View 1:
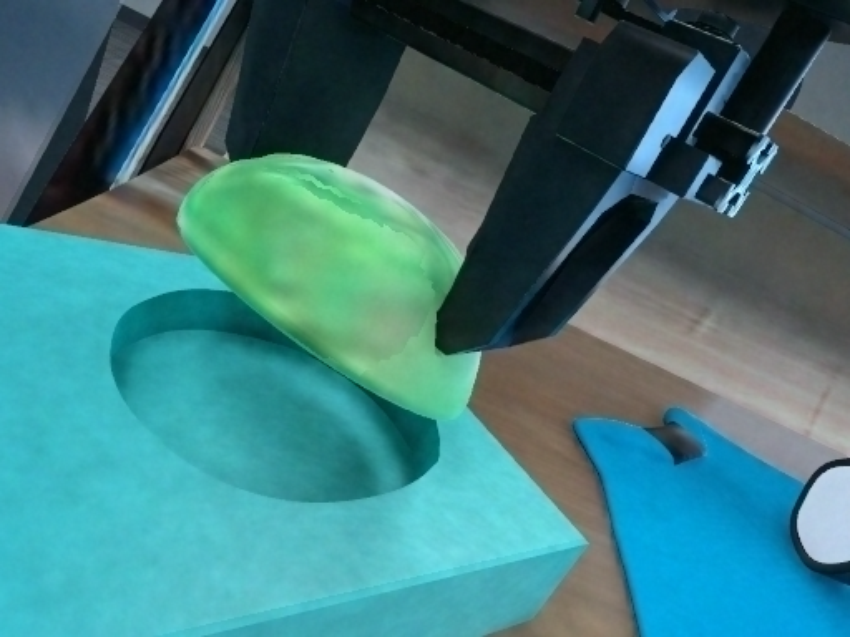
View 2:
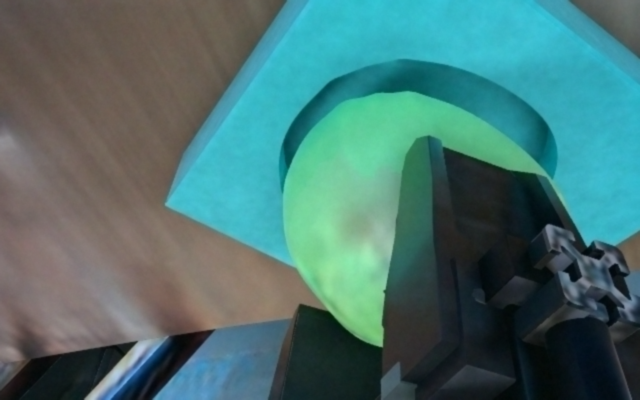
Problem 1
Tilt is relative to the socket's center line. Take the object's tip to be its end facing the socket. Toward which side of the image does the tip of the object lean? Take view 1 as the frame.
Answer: Left
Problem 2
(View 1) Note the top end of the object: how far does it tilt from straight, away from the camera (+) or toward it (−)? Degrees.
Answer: 17.2°
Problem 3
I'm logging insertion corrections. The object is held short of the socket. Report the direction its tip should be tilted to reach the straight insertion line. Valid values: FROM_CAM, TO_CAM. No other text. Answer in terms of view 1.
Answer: FROM_CAM
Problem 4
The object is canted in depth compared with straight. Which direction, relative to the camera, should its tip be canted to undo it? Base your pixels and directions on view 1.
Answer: Away from the camera
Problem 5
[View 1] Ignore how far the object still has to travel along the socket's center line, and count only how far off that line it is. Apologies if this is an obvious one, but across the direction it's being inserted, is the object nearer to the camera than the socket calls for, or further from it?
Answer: nearer
